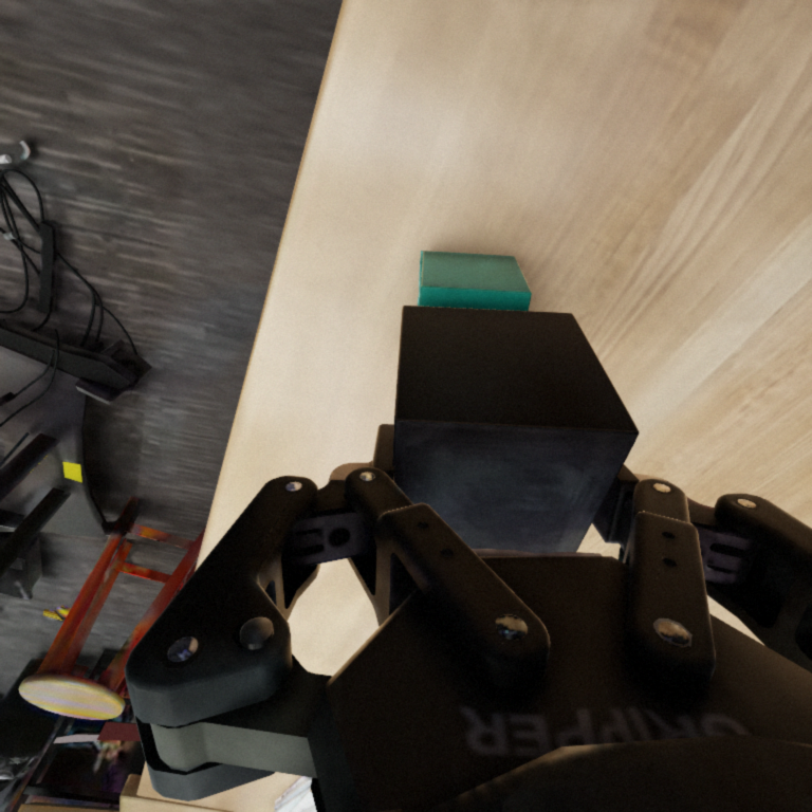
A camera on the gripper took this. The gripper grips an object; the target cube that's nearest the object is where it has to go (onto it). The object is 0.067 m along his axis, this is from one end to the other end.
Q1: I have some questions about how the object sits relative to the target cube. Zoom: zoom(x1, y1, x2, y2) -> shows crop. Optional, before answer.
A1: zoom(290, 210, 660, 580)
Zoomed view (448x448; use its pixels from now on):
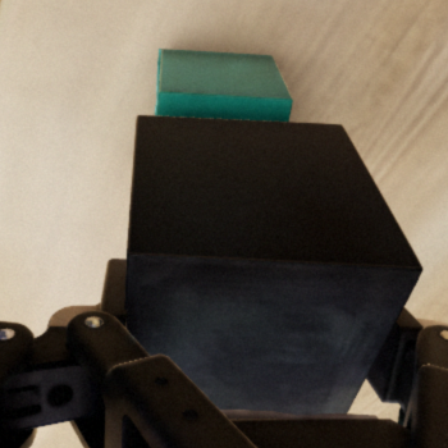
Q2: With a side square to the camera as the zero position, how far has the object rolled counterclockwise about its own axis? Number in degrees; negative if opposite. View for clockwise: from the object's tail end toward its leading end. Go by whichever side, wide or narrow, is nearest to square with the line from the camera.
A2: -15
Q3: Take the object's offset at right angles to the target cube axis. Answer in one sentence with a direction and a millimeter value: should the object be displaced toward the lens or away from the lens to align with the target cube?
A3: It should be displaced 15.1 mm toward the lens.
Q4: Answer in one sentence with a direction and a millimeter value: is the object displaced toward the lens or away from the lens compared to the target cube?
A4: It is displaced 15.1 mm away from the lens.
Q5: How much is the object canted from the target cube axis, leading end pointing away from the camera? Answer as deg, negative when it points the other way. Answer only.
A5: -4
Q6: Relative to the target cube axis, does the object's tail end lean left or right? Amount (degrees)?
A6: right, 1°
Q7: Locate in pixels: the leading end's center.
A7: [224, 202]
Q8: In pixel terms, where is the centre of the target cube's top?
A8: [217, 157]
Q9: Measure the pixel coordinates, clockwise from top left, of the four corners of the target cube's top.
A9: [157, 90], [295, 98], [268, 215], [150, 208]
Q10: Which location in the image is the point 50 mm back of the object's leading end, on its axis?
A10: [241, 306]
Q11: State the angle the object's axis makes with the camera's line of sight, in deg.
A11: 37°
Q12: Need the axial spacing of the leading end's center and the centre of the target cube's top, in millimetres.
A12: 5.8 mm
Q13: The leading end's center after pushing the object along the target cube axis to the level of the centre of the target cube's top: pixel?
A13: [223, 193]
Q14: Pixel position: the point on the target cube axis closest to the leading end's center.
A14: [218, 166]
